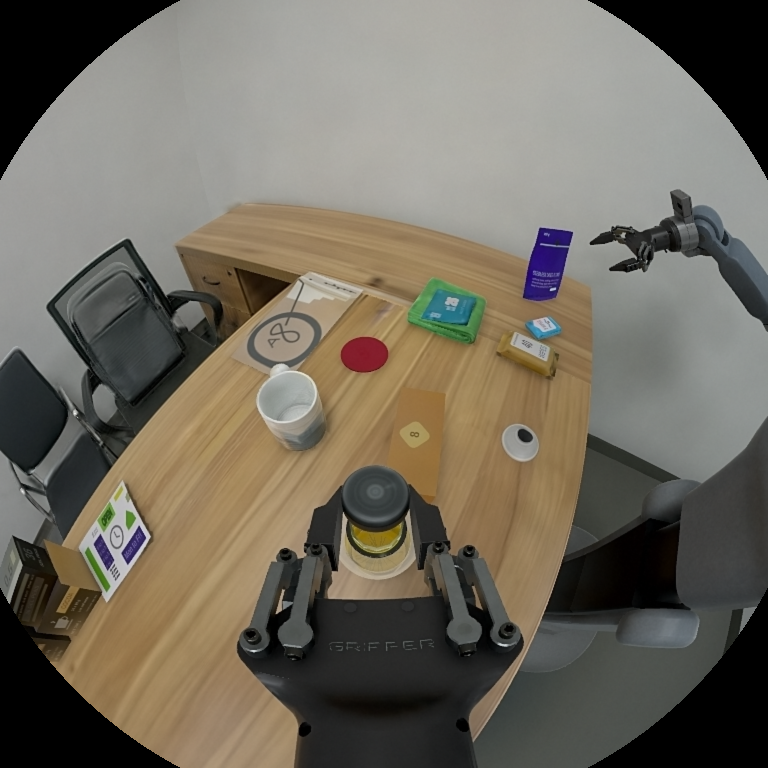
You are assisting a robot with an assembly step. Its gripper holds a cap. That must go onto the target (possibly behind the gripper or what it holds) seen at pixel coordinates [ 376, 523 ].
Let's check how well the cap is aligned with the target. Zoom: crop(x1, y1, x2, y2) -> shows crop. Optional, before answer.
crop(300, 460, 430, 590)
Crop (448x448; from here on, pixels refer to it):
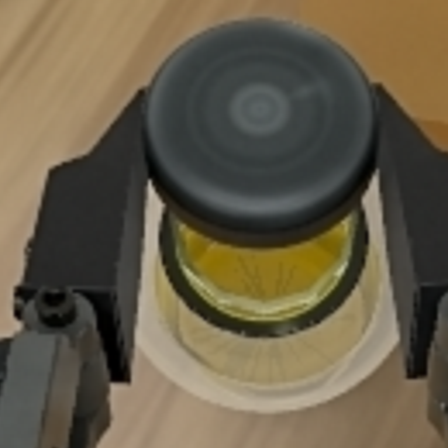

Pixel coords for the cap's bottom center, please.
x=260, y=144

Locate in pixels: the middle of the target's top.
x=264, y=219

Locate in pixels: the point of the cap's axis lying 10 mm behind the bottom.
x=260, y=118

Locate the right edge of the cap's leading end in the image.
x=378, y=143

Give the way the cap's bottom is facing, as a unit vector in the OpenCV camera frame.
[-0.01, 0.75, 0.66]

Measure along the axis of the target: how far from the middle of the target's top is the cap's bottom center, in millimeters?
Unclear when looking along the axis: roughly 14 to 36 mm. A look from the side would settle it.

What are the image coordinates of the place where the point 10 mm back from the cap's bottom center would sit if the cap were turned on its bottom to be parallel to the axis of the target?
x=260, y=129

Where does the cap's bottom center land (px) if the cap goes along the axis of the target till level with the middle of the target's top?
x=262, y=168

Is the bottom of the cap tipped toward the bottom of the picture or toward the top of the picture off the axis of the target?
down

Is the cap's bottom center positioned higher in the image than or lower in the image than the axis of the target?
higher

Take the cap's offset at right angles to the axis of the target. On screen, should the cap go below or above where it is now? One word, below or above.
below
